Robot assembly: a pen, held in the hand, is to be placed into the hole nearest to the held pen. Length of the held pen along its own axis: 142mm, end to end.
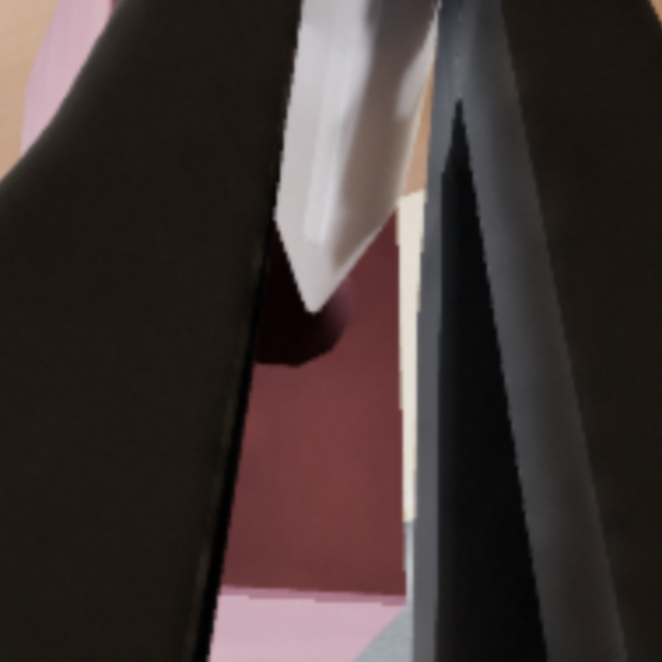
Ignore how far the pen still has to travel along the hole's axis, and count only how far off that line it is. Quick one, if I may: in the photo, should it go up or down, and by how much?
Up, 7.2 mm
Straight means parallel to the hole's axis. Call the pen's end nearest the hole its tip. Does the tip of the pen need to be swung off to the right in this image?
No.
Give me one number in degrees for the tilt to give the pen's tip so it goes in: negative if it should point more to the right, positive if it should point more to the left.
+10°
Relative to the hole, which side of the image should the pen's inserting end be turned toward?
Left
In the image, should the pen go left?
No
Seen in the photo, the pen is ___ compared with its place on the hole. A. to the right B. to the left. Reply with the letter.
B
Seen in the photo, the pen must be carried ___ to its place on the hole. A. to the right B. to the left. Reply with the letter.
A
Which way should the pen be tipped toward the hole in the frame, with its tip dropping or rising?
rising
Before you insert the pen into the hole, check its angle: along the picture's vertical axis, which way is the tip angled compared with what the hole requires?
Down
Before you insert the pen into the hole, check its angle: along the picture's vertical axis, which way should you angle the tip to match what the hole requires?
Up
